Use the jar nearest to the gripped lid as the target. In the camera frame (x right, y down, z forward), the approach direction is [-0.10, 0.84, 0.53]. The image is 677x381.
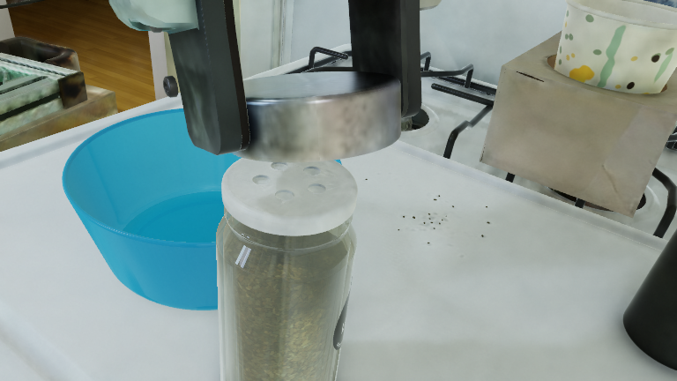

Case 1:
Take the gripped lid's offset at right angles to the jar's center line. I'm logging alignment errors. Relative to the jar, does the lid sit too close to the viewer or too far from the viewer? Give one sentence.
It sits too close to the viewer.
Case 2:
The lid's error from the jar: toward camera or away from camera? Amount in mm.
Toward camera, 7.1 mm.
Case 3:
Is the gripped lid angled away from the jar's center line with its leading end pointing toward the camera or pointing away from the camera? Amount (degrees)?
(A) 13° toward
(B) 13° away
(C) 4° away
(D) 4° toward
A
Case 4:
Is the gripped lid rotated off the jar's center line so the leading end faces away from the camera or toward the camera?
toward
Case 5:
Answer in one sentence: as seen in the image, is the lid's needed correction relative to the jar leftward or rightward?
Its needed correction is leftward.
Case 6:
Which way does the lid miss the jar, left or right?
right
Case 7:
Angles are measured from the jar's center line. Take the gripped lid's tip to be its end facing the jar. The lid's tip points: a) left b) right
b
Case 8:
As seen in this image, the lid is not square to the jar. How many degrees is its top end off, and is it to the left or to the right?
9 degrees, to the left
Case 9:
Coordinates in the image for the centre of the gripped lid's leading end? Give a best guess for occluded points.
(313, 138)
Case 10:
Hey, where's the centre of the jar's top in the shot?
(290, 179)
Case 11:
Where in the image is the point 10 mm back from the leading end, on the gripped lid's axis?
(310, 99)
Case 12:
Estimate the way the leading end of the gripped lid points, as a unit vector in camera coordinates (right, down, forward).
[0.05, 0.94, 0.34]
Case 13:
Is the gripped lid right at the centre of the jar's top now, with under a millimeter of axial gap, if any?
no
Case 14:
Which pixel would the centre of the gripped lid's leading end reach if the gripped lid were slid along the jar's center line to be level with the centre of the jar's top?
(308, 194)
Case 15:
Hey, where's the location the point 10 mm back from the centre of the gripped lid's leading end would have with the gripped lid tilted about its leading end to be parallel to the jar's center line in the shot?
(316, 101)
